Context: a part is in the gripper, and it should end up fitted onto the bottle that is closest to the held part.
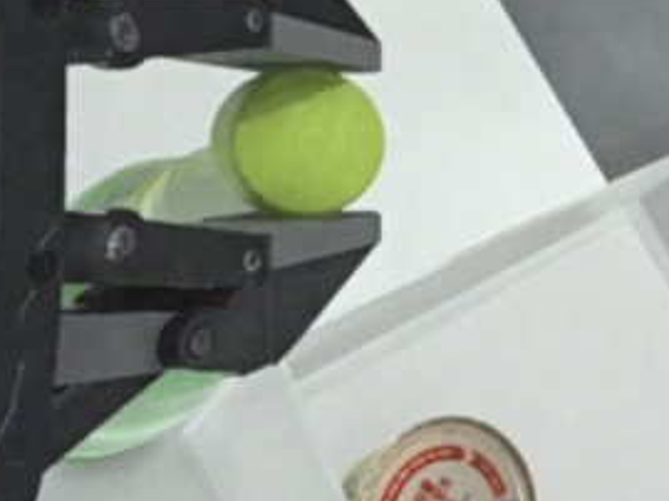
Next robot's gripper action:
Swing the part's rear end 11° to the left and 23° toward the top of the picture, pivoting on its bottom. Shift the part 3 mm to the left and 2 mm toward the bottom of the picture. Then slide it straight on.
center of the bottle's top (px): [232, 196]
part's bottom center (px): [291, 142]
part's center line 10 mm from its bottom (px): [311, 142]
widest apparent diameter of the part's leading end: 155 px
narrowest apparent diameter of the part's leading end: 146 px
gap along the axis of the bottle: 27 mm
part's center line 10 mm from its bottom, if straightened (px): [309, 120]
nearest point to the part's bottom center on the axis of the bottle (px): [273, 143]
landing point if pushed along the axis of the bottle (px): [249, 194]
